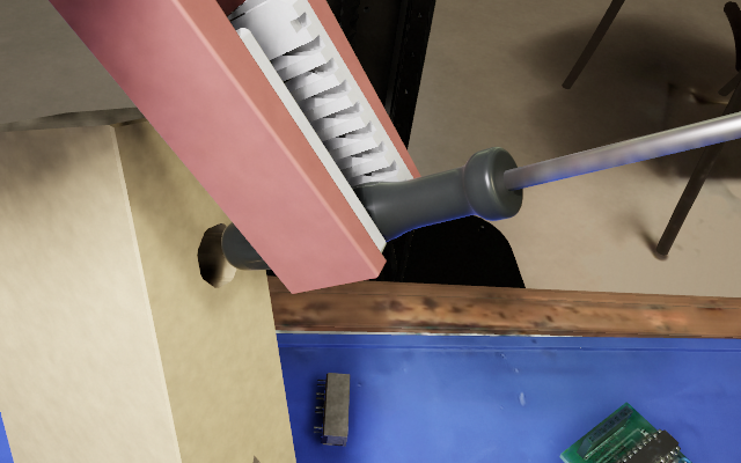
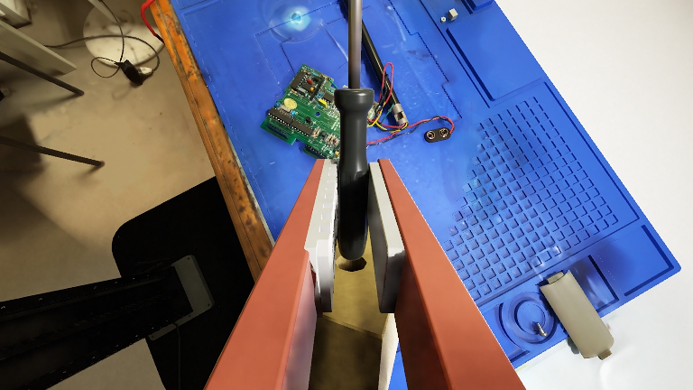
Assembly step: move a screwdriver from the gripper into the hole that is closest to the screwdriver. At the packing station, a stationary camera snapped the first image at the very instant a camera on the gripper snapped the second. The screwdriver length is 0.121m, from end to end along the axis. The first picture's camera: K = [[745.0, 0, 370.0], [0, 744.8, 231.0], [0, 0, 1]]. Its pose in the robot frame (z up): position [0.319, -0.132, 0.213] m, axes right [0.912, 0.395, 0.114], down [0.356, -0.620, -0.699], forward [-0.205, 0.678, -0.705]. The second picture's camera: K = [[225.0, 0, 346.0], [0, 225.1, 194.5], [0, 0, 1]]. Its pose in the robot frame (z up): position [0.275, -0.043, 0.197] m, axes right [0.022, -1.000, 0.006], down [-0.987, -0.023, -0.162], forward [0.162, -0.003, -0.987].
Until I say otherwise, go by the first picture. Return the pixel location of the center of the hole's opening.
(219, 255)
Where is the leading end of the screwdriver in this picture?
(235, 246)
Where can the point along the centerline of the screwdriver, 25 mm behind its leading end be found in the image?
(333, 223)
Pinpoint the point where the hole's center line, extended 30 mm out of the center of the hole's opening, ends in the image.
(348, 262)
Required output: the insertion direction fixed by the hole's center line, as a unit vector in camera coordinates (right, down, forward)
[-0.87, -0.02, 0.49]
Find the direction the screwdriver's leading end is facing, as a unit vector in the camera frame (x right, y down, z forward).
[-0.79, 0.18, 0.59]
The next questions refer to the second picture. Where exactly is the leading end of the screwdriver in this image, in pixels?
(351, 253)
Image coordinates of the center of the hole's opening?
(351, 262)
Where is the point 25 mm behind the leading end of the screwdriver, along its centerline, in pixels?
(352, 199)
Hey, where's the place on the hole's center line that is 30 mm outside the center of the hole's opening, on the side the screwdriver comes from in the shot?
(353, 191)
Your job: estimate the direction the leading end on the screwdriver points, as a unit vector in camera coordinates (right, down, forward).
[0.00, 0.87, 0.49]
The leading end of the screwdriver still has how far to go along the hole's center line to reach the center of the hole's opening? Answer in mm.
5.4 mm
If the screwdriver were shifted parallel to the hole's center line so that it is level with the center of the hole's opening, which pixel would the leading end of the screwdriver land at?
(351, 265)
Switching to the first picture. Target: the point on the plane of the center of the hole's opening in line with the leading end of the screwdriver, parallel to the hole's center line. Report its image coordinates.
(214, 245)
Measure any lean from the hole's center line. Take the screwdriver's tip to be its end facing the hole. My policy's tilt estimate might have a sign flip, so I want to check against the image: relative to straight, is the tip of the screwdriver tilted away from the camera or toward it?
The tip is tilted away from the camera.
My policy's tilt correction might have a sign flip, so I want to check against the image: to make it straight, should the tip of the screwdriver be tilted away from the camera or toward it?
The tip should be tilted toward the camera.
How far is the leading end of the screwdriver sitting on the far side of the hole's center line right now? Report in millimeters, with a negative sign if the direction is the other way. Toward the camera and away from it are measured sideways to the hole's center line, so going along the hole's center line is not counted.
-1.8
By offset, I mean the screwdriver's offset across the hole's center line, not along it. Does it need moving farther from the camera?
Yes.
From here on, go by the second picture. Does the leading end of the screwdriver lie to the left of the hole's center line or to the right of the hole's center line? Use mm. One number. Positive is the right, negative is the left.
+0.2
